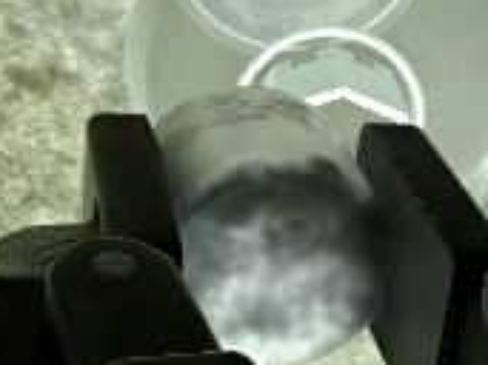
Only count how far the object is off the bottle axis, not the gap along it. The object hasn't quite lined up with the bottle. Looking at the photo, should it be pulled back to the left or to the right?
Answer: It should be pulled back to the right.
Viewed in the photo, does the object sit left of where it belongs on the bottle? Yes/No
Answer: Yes
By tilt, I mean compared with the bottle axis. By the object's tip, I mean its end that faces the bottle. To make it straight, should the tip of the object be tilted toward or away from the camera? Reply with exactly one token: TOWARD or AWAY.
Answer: AWAY
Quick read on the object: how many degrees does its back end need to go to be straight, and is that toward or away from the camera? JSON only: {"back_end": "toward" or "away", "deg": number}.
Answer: {"back_end": "toward", "deg": 4.1}
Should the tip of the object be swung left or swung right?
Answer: It should be swung right.
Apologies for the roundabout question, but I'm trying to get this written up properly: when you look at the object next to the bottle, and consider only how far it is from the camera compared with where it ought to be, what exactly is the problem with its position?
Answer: It's too close to the camera
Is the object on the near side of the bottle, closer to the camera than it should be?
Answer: Yes
